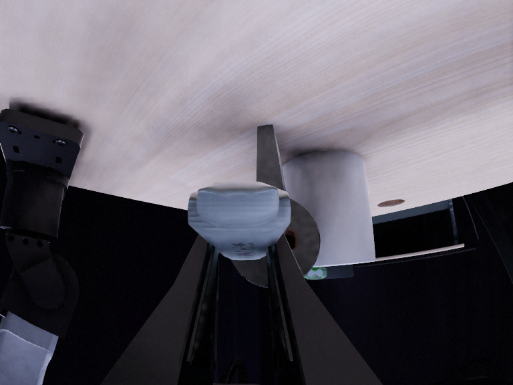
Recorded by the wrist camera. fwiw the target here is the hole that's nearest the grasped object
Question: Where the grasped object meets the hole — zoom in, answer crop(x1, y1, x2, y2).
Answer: crop(130, 90, 360, 320)
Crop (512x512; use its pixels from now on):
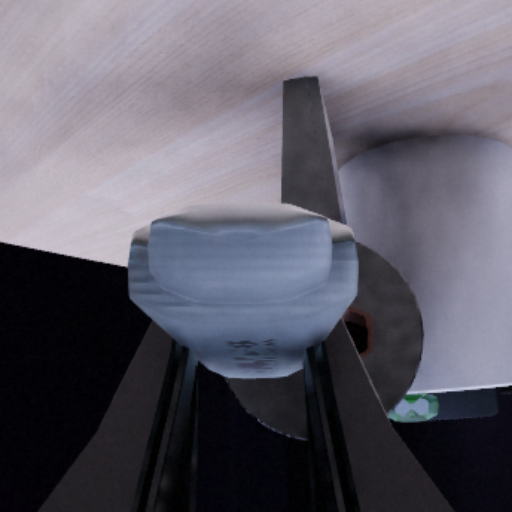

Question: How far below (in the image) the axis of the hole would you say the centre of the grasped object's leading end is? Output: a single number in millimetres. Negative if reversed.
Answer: 5.5

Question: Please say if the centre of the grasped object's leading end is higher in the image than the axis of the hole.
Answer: no

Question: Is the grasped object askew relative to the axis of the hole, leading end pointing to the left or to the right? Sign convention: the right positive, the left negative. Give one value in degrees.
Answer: -12

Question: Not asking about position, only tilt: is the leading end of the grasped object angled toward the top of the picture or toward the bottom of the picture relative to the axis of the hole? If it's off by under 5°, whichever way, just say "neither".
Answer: neither

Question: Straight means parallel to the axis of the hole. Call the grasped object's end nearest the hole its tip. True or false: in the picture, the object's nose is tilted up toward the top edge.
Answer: False

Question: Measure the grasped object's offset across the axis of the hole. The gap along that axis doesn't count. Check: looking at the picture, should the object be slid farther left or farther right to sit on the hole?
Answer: Farther right

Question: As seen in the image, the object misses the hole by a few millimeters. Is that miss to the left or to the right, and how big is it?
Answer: To the left, 12.3 mm
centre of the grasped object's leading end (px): (255, 350)
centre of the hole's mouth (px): (318, 336)
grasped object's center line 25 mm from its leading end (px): (253, 333)
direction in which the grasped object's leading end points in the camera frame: [-0.02, 0.34, 0.94]
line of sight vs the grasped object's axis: 8°
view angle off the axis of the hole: 9°
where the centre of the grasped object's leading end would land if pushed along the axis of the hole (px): (272, 357)
